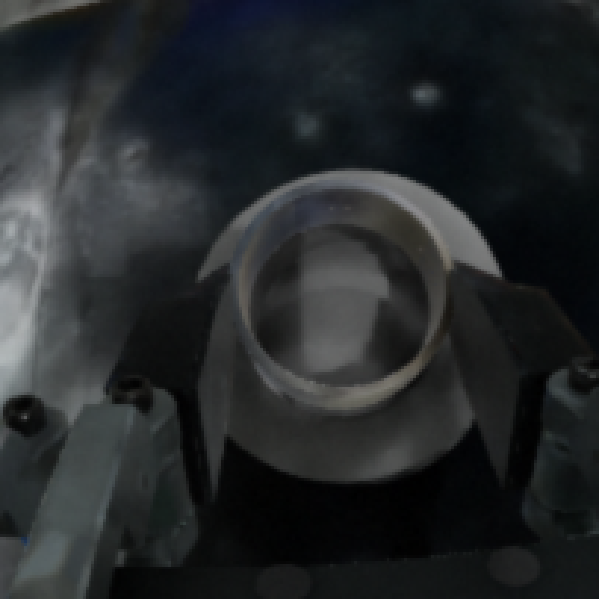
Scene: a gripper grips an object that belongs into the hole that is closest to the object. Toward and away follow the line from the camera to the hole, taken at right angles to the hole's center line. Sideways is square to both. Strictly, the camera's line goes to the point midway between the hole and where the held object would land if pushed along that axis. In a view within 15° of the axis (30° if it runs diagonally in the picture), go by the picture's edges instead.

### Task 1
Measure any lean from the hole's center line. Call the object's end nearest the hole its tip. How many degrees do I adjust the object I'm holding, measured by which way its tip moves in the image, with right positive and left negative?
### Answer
8°
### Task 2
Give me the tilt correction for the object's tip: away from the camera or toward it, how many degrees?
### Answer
Toward the camera, 6°
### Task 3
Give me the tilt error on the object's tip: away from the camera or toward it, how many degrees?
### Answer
Away from the camera, 6°
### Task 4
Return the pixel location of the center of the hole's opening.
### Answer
(341,315)
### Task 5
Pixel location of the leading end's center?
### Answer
(339,309)
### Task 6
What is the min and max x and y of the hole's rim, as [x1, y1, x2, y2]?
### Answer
[243, 222, 443, 416]
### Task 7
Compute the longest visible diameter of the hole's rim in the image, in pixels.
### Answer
201
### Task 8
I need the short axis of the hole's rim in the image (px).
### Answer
191
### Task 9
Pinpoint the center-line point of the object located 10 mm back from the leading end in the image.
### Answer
(341,296)
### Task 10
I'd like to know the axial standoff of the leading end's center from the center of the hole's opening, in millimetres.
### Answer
6
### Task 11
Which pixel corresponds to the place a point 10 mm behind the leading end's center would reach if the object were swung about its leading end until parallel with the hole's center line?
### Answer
(332,295)
